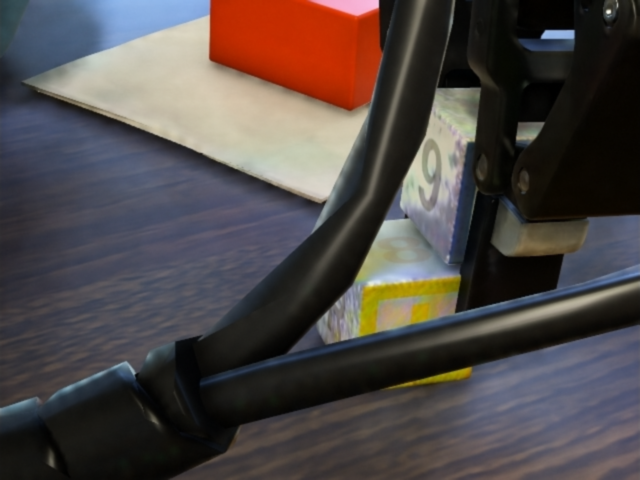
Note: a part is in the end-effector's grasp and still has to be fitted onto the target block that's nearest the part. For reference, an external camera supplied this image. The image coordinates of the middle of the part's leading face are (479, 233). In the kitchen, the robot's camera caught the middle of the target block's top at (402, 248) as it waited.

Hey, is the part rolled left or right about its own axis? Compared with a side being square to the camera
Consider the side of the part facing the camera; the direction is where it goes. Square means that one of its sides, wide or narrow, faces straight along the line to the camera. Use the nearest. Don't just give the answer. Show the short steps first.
Across its bottom, its midline runs from (420, 236) to (537, 230)
Square to the camera, that would run from (416, 222) to (543, 244)
So it's rolled about 28° right
Final answer: right
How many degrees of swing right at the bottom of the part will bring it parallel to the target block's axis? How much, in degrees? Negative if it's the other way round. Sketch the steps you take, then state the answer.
Bottom at (479, 233)
10 mm back along its center line: (486, 194)
If it were straight, that would be at (484, 194)
The difference has a component of 2.6 px right
At about 4.39 px/mm, that's 2.6 / 4.39 = 0.6 mm
Its upper end leans asin(0.6 / 10) = 3° that way, so its bottom points left
Final answer: +3
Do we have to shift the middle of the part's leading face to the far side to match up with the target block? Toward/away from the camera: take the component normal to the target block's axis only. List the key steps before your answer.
Bottom at (479, 233), target block at (402, 248)
Gap along the axis ≈ 1.5 mm
Pushed straight on, it lands at (479, 239)
Its miss has a component of 16.5 px to the far side
Scale that way ≈ 2.01 px/mm
Offset = 16.5 / 2.01 = 8.2 mm
Final answer: no
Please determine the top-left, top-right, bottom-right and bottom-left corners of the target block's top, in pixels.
(321, 224), (438, 213), (486, 272), (362, 286)
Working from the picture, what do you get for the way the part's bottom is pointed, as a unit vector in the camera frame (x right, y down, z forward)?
[-0.11, 0.89, 0.45]
